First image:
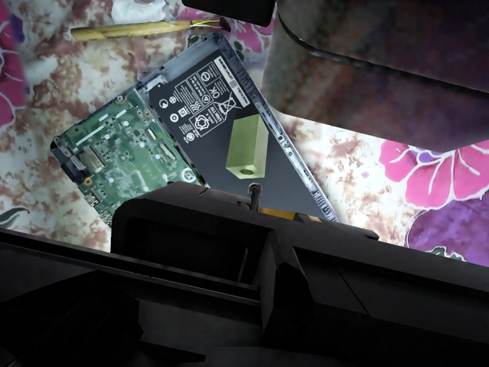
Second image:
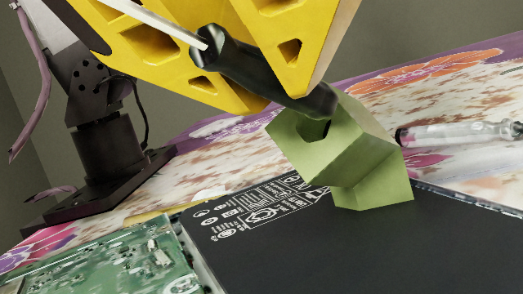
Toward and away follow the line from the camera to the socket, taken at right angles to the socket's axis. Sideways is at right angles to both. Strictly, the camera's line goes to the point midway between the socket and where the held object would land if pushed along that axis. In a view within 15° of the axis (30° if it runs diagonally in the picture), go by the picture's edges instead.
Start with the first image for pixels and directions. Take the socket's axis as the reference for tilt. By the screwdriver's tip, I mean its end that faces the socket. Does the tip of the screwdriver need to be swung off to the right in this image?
No.
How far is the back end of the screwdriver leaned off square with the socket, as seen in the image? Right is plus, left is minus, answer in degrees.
-5°
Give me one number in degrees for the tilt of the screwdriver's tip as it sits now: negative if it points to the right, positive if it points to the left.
-5°
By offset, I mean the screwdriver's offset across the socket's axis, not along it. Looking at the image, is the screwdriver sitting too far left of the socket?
No
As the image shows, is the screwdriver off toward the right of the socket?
Yes
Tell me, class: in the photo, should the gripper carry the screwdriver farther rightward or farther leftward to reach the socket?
It should carry it farther leftward.
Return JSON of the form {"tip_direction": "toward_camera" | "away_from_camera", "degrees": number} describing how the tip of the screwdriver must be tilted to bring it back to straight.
{"tip_direction": "toward_camera", "degrees": 6}
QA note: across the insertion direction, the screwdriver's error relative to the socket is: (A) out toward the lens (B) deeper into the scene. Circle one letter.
A
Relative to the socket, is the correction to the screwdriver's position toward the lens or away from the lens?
Away from the lens
